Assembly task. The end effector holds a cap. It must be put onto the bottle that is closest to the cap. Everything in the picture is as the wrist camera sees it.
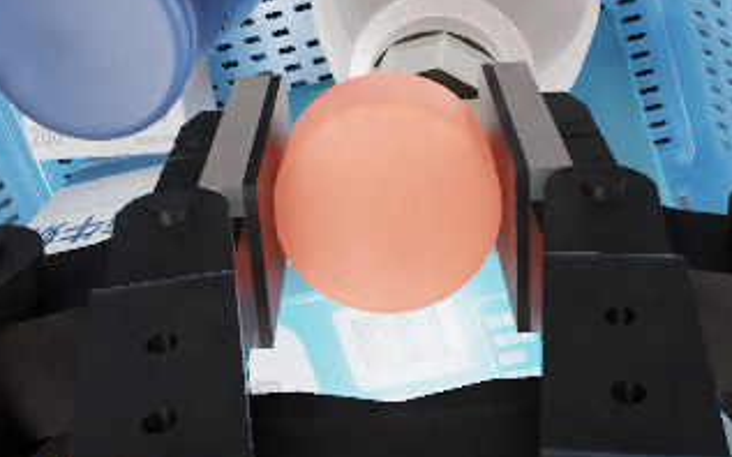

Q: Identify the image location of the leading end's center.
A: (388, 167)

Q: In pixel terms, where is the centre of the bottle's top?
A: (430, 131)

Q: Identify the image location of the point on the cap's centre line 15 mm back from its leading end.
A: (387, 209)

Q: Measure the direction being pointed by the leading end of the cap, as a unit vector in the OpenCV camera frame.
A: [-0.01, -0.24, 0.97]

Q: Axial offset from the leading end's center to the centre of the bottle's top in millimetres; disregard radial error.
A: 14.4 mm

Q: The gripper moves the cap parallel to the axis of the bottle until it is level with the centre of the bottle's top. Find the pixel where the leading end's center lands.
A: (399, 127)

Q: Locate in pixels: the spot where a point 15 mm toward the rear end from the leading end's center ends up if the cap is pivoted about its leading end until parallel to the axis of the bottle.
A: (374, 218)

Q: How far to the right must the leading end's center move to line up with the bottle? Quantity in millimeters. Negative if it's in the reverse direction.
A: 4.9

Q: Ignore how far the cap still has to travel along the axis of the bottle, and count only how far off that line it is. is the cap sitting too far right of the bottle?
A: no

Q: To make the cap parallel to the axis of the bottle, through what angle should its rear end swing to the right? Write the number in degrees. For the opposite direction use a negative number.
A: -5

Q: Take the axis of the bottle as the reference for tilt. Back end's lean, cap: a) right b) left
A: a

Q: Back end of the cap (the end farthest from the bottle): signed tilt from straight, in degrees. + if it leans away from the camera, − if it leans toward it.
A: -7°

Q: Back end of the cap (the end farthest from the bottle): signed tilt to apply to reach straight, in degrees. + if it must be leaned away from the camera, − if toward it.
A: 7°
